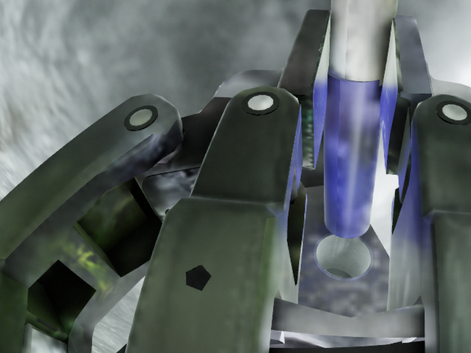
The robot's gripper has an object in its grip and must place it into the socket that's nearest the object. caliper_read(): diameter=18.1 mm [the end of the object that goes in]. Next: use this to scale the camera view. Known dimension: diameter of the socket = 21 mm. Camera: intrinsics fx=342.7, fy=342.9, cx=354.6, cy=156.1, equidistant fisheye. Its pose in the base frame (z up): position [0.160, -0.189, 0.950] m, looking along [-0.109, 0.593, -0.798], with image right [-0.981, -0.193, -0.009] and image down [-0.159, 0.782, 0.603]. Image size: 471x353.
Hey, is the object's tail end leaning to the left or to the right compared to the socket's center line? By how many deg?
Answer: 9° left
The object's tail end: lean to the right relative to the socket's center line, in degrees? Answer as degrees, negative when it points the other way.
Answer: -9
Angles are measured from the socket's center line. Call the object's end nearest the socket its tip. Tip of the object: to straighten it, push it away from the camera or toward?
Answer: Toward
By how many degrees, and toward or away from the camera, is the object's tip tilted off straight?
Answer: 3 degrees, away from the camera.
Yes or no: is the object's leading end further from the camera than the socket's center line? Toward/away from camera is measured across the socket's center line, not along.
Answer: yes
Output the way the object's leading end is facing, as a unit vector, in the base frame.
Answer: [-0.16, 0.99, -0.03]
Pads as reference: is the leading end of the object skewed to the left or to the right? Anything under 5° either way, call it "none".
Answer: none
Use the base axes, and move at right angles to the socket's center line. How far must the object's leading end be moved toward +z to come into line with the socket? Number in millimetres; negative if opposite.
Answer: 11.1
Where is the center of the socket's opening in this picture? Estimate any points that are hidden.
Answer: (343, 255)
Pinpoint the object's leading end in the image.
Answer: (347, 221)
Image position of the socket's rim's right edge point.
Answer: (370, 262)
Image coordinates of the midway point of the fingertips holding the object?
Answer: (358, 48)
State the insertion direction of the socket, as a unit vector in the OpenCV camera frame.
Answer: [-0.19, 0.78, 0.59]
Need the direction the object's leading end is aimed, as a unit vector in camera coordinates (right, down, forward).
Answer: [-0.03, 0.78, 0.62]
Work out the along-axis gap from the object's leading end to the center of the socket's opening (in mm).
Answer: 7.3
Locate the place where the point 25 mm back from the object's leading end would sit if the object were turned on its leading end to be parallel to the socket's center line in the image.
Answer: (360, 172)
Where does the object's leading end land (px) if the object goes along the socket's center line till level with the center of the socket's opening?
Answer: (344, 233)
